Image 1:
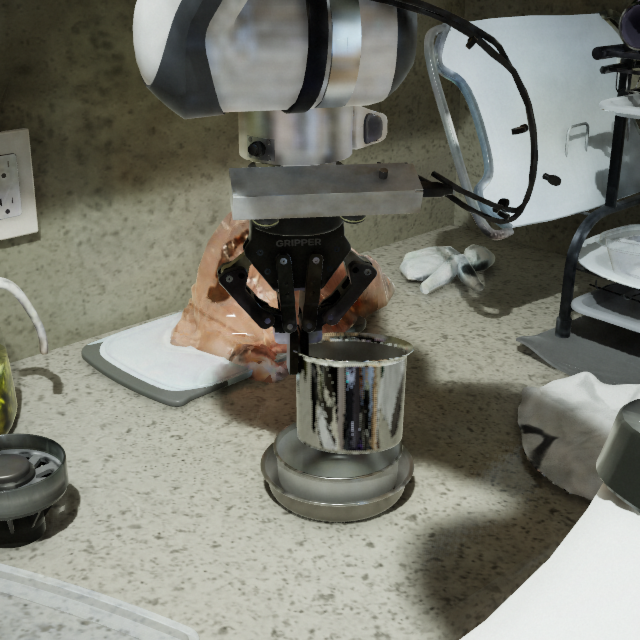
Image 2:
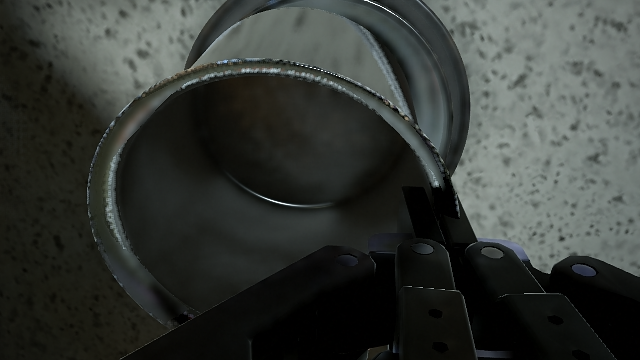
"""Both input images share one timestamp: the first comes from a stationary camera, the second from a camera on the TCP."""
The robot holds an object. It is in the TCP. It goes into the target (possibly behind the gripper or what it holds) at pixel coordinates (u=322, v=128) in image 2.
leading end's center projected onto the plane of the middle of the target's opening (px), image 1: (349, 447)
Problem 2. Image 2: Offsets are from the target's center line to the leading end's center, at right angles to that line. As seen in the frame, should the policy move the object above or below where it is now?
Below
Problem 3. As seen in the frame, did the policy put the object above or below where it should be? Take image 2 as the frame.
Above
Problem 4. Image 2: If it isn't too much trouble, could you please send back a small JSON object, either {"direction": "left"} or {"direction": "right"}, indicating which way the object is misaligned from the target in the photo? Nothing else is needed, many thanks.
{"direction": "left"}
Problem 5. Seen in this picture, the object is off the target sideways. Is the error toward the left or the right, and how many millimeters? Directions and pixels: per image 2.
Toward the left, 8.4 mm
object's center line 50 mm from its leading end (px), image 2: (285, 181)
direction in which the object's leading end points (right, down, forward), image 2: [0.08, -0.52, 0.85]
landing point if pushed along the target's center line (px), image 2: (302, 111)
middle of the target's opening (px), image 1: (337, 444)
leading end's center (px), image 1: (349, 437)
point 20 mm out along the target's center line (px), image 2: (321, 142)
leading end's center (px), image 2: (301, 117)
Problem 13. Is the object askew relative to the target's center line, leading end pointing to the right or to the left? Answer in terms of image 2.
right
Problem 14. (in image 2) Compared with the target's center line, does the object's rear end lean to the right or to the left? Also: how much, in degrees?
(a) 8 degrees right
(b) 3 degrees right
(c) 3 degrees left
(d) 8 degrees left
c
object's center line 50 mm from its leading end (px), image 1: (350, 381)
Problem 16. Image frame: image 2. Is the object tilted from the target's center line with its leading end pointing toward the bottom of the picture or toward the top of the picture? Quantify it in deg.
up, 10 degrees
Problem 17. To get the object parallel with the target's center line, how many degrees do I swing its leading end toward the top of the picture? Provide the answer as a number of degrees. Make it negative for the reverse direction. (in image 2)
-10
